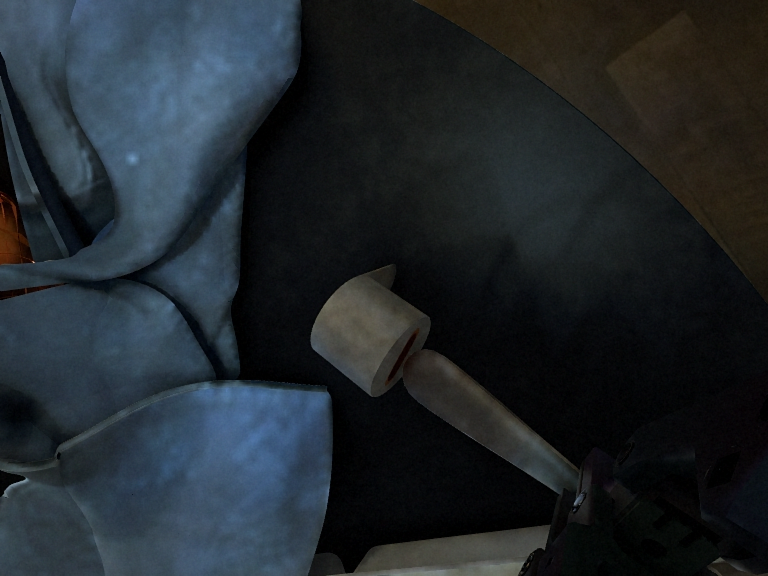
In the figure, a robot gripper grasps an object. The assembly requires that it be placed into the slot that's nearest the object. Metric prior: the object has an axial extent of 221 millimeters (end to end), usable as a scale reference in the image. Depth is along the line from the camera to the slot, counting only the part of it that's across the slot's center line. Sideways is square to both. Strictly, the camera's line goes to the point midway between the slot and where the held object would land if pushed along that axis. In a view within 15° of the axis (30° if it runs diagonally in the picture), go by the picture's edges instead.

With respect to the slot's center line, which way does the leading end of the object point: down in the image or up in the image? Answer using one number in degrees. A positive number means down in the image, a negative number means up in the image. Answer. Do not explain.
0
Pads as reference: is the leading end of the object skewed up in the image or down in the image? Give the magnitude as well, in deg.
0 degrees
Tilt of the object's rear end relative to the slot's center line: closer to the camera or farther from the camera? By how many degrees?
1 degree closer
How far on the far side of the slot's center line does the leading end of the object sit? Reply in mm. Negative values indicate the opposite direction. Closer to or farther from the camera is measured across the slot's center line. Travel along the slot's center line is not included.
5.2
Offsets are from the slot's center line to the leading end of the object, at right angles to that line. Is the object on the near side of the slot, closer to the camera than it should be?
No
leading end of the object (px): (405, 360)
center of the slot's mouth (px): (402, 357)
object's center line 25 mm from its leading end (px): (458, 400)
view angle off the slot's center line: 74 degrees
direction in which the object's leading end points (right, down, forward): [-0.76, -0.52, 0.40]
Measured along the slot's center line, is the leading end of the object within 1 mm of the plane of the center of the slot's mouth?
yes
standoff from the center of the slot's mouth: 0.5 mm
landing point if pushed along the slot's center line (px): (404, 359)
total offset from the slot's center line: 5.2 mm
